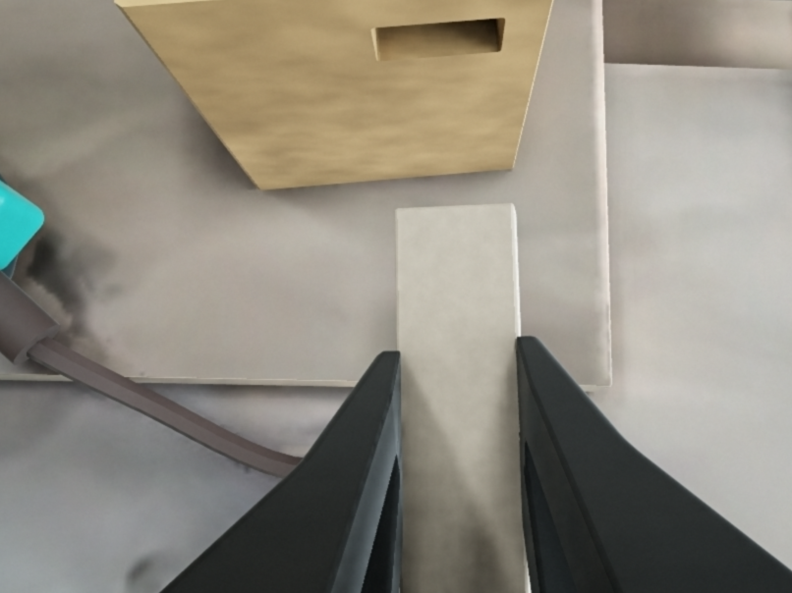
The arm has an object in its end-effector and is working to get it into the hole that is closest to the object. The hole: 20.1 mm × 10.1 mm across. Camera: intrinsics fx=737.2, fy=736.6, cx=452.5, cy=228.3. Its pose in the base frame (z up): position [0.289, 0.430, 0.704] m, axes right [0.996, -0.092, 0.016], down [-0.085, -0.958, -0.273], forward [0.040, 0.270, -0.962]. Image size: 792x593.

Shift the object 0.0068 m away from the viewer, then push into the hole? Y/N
No. That move goes the wrong way. Tilt the object's rear end 4° to the right and 7° toward the viewer, pivoting on its leading end. Twist it 8° clockwise, as seen from its rear end. Move the object 0.0068 m toward the viewer. Then slide it straight in.
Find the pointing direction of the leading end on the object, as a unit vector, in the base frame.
[0.06, 0.99, 0.12]
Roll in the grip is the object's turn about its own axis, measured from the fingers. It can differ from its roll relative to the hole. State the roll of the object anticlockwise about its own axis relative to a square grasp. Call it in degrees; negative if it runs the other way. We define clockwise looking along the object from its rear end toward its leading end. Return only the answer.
7
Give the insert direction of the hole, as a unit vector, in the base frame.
[0.00, 1.00, 0.00]
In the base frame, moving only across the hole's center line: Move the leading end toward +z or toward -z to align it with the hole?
+z
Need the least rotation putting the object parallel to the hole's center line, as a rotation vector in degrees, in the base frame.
[-7, 0, 4]
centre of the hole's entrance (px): [438, 40]
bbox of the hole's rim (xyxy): [370, 17, 505, 61]
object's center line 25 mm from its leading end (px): [460, 374]
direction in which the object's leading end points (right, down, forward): [-0.03, -0.99, 0.16]
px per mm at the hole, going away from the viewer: 3.3
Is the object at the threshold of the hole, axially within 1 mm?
no
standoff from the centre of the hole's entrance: 0.0255 m
